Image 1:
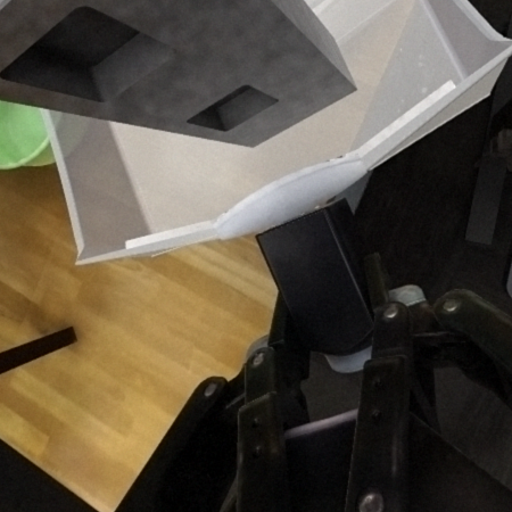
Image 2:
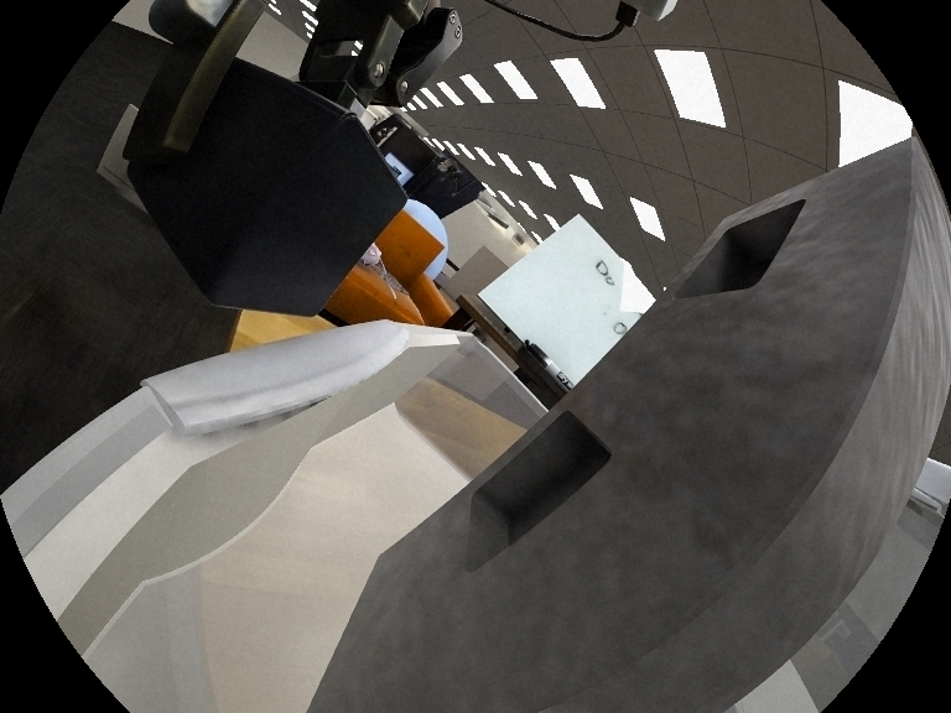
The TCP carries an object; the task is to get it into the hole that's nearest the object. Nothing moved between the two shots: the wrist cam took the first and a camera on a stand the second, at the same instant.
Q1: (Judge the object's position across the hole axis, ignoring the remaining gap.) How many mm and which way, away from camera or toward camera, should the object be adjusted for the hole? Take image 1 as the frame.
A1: 13.3 mm away from the camera.
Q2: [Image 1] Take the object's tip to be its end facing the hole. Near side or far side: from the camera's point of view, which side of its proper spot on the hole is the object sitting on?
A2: Near side
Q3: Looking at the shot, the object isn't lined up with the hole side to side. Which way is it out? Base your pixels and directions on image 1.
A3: Right
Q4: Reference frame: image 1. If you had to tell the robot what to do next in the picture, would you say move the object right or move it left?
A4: I'd say move it left.
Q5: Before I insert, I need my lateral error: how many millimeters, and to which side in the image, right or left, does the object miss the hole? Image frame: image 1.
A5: 10.4 mm, right
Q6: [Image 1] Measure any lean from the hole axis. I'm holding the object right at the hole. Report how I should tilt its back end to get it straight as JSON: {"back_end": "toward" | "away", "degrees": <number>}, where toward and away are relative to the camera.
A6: {"back_end": "toward", "degrees": 6}
